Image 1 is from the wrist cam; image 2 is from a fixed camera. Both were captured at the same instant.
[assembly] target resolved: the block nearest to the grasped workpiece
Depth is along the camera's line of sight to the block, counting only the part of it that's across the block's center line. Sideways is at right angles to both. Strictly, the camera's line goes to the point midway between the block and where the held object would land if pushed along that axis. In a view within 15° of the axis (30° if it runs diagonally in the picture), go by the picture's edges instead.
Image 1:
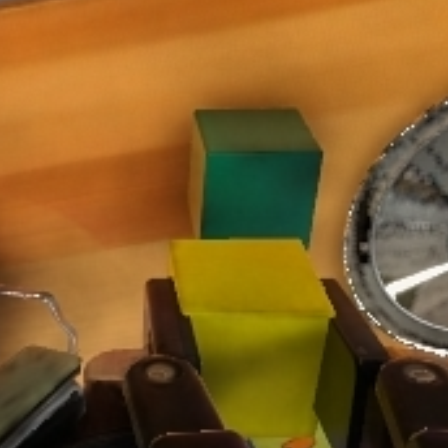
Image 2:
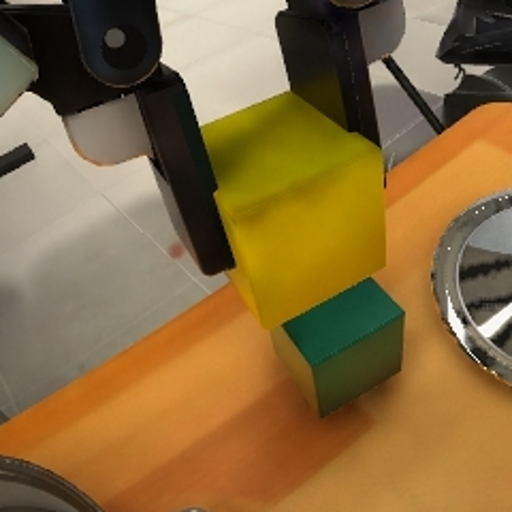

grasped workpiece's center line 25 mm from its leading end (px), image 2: [272, 160]
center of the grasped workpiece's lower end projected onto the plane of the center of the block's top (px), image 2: [305, 340]
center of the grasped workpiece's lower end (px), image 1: [229, 298]
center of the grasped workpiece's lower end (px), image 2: [290, 255]
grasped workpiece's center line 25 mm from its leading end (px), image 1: [248, 367]
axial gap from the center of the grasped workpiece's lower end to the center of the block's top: 31.5 mm
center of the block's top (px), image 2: [330, 302]
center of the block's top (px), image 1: [259, 205]
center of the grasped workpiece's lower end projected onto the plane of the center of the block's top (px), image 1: [211, 228]
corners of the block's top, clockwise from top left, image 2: [257, 292], [345, 247], [408, 312], [311, 368]
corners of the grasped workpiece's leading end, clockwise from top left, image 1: [168, 238], [301, 237], [285, 353], [163, 354]
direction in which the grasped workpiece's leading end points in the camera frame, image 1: [-0.01, -0.49, 0.87]
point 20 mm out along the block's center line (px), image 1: [275, 245]
